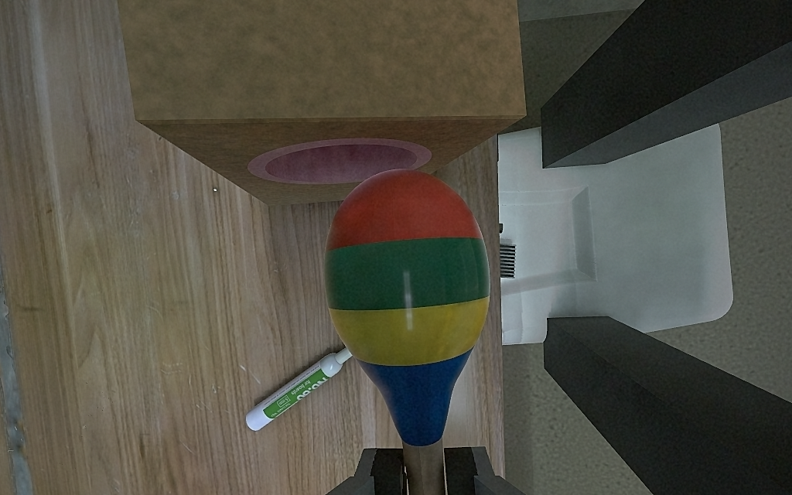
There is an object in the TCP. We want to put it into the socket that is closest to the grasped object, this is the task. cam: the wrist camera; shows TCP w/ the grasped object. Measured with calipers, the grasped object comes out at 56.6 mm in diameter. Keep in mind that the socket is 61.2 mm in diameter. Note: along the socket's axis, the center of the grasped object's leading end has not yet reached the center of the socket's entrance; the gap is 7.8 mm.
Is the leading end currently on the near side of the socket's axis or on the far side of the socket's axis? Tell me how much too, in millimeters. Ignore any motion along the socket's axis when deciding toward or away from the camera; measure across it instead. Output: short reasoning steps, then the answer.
Leading end at [395, 172], socket at [344, 167]
Gap along the axis ≈ 7.8 mm
Pushed straight in, it lands at [393, 150]
Its miss has a component of 12.1 px to the near side
Scale that way ≈ 0.65 px/mm
Offset = 12.1 / 0.65 = 18.6 mm
Final answer: near side, 18.6 mm

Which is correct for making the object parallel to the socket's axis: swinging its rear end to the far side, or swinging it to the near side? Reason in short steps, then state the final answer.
If it were straight, the object would be seen about 79° from end-on
It's seen about 73° from end-on
Its rear end leans 79 - 73 = 6° to the near side, so its leading end points to the far side
Final answer: far side

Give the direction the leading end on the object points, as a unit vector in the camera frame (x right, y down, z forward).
[-0.10, -0.99, 0.06]
